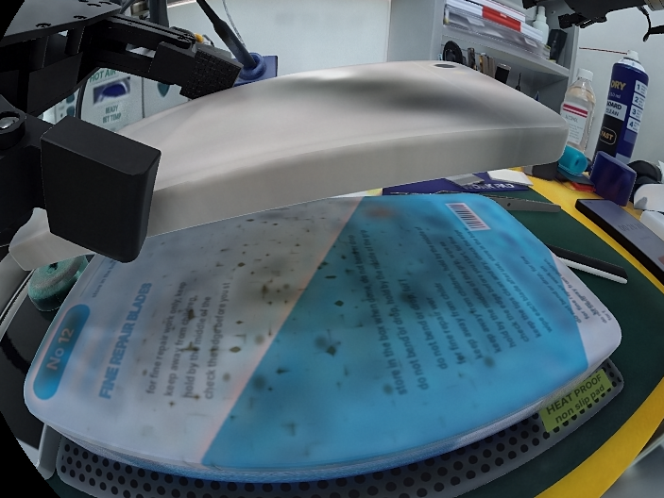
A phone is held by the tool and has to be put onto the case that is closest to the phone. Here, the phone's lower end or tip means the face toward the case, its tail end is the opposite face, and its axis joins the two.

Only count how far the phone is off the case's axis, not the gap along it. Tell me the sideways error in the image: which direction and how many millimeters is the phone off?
Left, 17.0 mm
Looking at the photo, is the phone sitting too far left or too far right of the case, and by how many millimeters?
Too far left, 17.0 mm
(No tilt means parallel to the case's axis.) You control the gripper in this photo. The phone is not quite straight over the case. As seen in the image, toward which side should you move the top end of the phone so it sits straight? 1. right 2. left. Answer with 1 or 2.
1
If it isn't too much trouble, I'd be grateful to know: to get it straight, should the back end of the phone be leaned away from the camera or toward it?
Away
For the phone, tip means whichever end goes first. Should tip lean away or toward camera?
toward
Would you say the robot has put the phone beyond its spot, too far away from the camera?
Yes
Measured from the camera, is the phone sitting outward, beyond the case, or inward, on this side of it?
Outward
